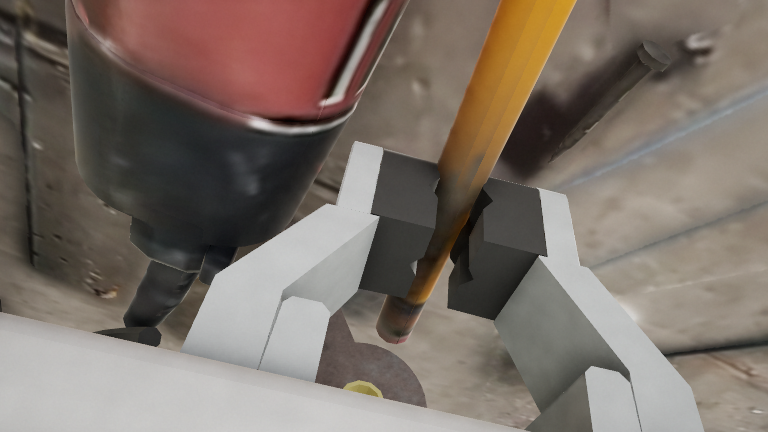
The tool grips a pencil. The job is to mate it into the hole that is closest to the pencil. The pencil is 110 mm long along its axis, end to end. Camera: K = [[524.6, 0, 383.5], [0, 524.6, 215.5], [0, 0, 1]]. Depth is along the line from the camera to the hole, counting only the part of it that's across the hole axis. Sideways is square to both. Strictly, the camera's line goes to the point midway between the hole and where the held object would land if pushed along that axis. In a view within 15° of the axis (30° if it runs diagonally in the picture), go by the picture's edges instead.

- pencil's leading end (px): (391, 332)
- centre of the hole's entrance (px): (361, 403)
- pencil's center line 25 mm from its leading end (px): (419, 269)
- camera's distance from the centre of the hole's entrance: 15.1 cm
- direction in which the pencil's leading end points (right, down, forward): [-0.21, 0.65, 0.73]
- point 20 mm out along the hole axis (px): (374, 371)
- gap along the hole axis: 32 mm
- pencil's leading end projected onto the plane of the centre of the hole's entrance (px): (367, 389)
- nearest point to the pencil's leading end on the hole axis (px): (384, 347)
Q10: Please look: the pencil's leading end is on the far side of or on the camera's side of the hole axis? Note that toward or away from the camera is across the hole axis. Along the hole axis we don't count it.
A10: far side
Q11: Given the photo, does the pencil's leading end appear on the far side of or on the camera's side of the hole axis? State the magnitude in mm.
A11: 4 mm to the far side
